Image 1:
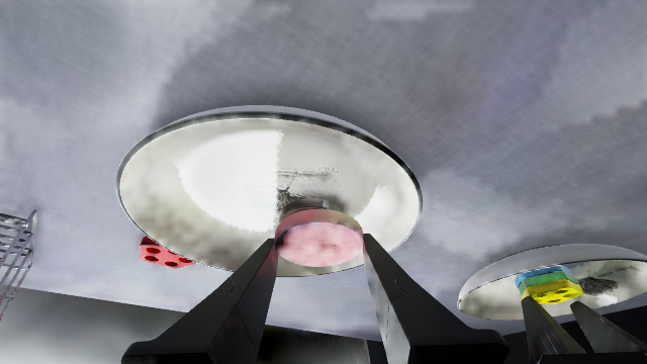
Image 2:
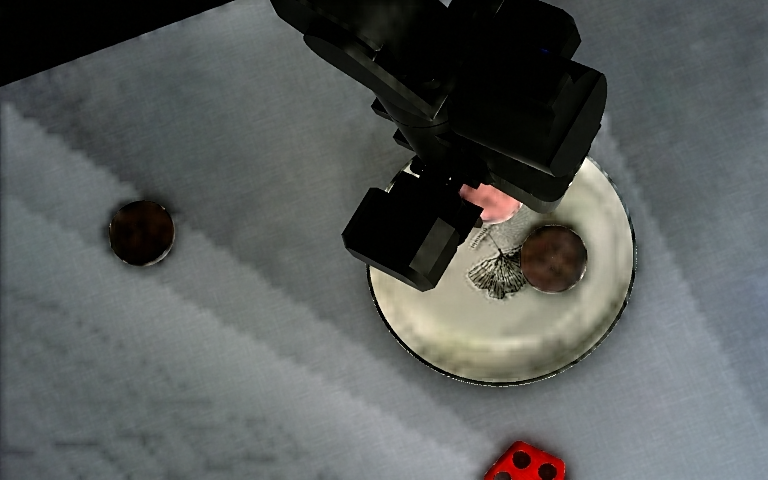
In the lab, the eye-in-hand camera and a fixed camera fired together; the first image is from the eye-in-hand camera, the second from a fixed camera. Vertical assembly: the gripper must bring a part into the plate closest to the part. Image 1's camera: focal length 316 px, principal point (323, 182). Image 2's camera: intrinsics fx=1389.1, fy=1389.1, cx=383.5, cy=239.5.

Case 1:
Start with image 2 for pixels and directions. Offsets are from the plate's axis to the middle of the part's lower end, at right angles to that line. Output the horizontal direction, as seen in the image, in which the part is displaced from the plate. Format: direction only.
left
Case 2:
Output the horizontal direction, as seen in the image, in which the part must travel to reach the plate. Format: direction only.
right
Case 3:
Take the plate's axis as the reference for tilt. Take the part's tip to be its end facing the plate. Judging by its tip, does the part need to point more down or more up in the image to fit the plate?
up
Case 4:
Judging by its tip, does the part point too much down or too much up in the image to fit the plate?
down
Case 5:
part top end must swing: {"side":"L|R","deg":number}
{"side":"R","deg":3}
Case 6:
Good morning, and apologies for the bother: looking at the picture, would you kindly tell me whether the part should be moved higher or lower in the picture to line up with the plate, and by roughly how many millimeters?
Lower, by 37 mm
